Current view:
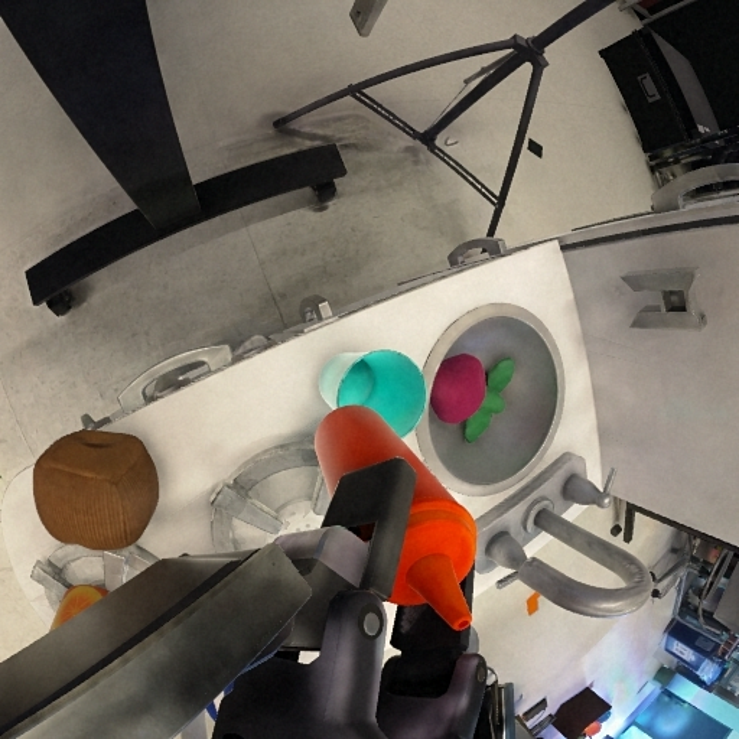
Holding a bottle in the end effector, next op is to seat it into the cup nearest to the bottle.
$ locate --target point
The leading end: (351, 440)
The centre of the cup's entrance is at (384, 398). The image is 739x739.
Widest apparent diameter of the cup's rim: 93 px
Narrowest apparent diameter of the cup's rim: 84 px
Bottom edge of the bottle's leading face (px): (351, 474)
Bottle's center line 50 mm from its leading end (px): (381, 491)
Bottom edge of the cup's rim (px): (383, 443)
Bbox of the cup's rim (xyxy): [339, 352, 425, 443]
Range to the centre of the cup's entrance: 17.9 cm
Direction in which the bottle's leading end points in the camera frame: [-0.25, -0.17, 0.95]
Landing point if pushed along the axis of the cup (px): (347, 436)
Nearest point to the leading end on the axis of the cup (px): (389, 401)
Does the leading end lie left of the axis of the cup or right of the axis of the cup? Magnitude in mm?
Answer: Left, 19 mm
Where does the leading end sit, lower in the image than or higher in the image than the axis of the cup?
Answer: Lower
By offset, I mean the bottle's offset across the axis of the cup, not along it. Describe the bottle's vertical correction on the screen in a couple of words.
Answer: Move it up
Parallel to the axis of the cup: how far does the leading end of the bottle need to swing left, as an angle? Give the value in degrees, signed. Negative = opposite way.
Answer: 5
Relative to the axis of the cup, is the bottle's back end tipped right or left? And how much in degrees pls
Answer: Left, 5°
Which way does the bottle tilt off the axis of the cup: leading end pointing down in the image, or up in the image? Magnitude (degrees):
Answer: Up, 4°
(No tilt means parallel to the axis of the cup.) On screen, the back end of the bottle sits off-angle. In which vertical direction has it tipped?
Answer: Down
